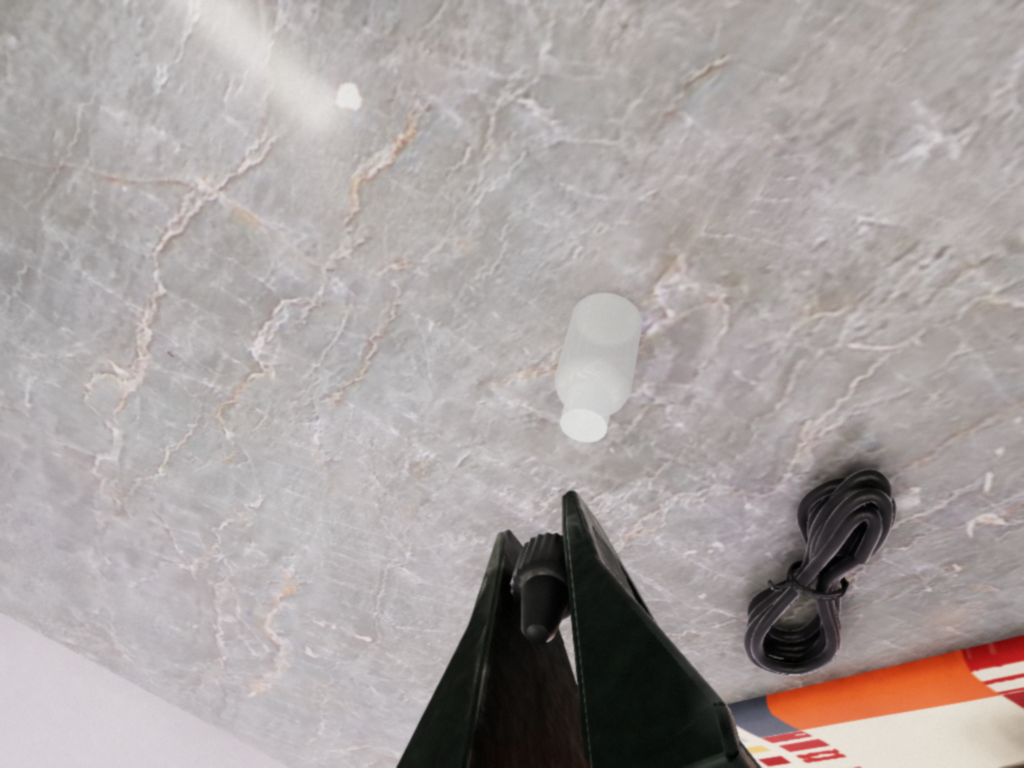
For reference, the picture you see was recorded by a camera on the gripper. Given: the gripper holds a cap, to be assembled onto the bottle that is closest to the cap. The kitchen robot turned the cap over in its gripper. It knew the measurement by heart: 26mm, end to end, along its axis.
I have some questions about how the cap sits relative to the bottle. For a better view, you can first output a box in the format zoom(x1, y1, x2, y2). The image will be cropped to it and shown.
zoom(370, 350, 760, 740)
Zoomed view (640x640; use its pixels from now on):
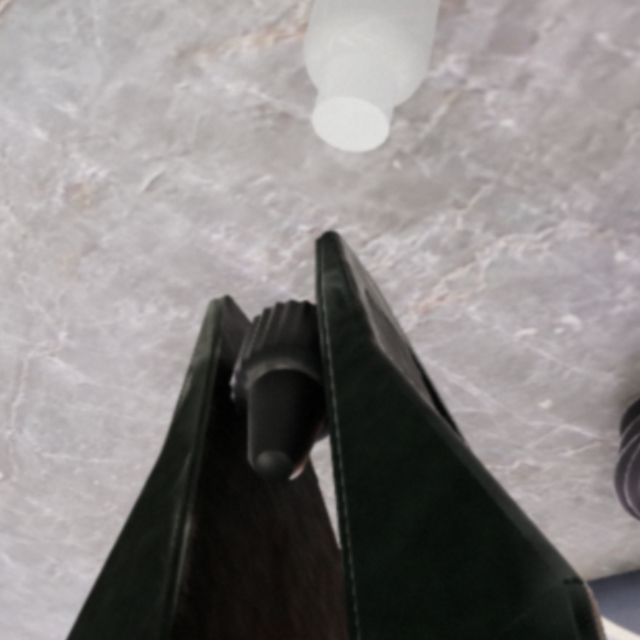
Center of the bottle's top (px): (350, 124)
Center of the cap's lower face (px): (299, 349)
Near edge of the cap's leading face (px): (310, 300)
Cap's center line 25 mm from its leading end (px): (274, 464)
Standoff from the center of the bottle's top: 35.0 mm
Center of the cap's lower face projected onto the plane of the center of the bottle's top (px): (341, 159)

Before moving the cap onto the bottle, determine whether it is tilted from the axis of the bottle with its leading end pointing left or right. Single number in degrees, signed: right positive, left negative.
0

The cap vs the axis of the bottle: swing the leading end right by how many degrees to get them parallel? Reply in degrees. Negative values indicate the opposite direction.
0

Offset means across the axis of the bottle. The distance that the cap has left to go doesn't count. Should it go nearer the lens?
Yes

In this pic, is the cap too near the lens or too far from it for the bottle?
Too far

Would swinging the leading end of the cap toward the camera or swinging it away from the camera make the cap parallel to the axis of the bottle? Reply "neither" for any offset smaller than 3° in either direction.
Toward

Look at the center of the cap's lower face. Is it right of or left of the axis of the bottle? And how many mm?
Left, 0.1 mm
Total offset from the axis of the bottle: 8.1 mm
